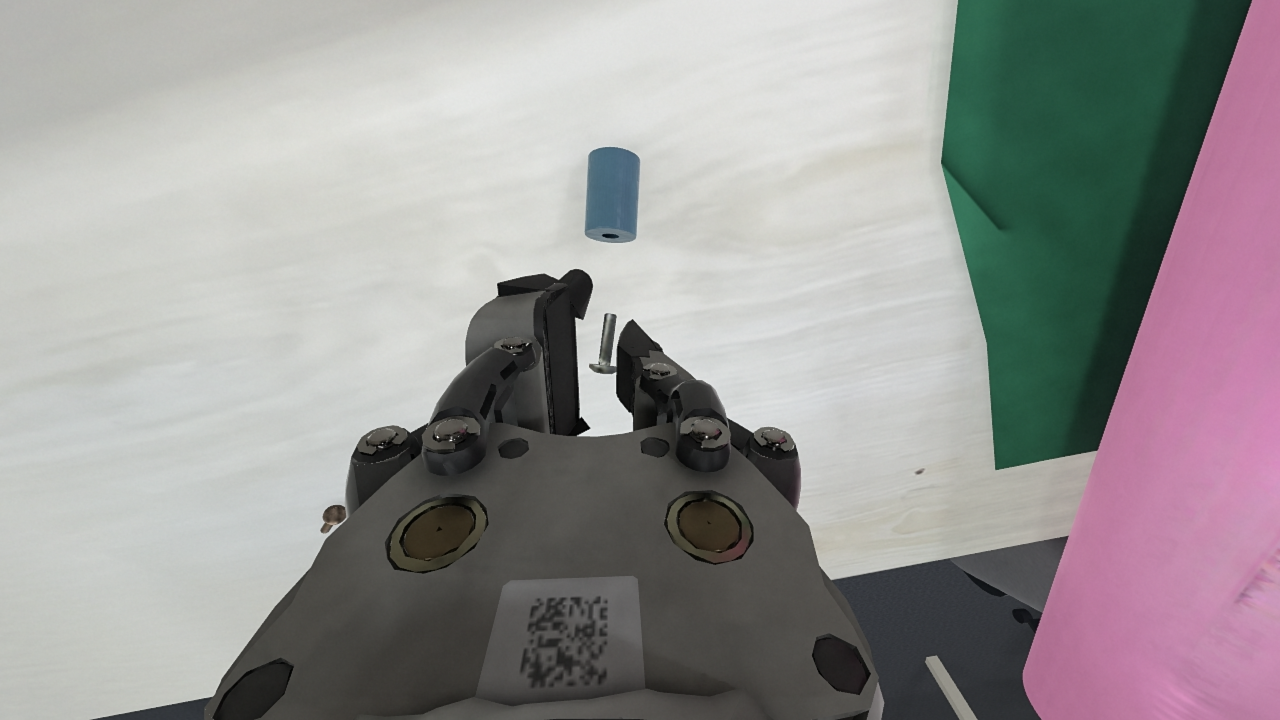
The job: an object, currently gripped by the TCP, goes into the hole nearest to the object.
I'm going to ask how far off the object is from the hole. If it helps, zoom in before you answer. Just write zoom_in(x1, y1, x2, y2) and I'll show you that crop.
zoom_in(510, 200, 760, 450)
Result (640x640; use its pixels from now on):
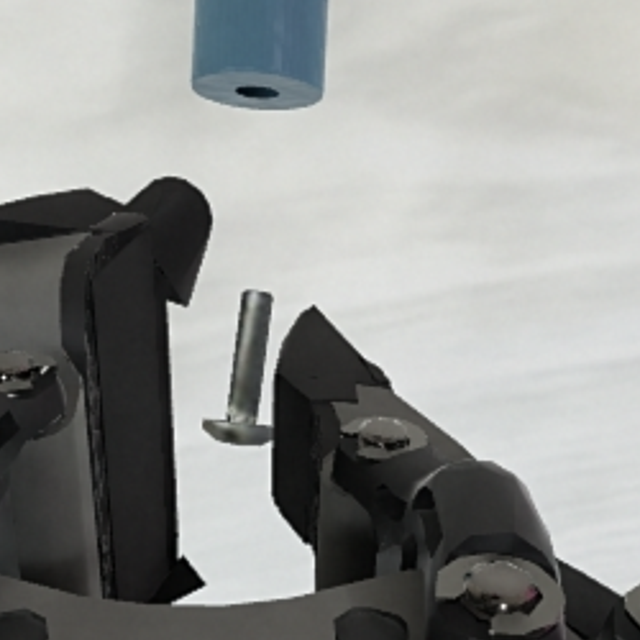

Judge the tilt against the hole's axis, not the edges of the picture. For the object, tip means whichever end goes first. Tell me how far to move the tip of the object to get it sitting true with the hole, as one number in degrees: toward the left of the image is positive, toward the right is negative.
4°

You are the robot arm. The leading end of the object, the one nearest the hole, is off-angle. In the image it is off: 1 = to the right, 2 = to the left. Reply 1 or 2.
1

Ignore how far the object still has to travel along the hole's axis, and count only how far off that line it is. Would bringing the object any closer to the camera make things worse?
No

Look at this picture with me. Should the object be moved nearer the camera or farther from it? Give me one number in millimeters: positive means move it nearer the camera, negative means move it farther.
+3 mm

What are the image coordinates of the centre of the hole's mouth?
(257, 92)

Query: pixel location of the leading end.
(257, 291)

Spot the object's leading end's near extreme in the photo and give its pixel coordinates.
(258, 290)

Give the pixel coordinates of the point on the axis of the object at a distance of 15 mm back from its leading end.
(245, 391)

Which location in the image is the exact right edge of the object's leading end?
(273, 293)

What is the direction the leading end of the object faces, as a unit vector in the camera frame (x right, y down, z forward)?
[0.13, -0.99, -0.02]

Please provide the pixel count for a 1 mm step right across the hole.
6.9

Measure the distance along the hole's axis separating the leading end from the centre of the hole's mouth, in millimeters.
29

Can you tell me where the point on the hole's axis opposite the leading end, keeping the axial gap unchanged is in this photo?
(247, 289)

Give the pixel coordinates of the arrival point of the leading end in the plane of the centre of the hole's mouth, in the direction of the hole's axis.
(267, 98)
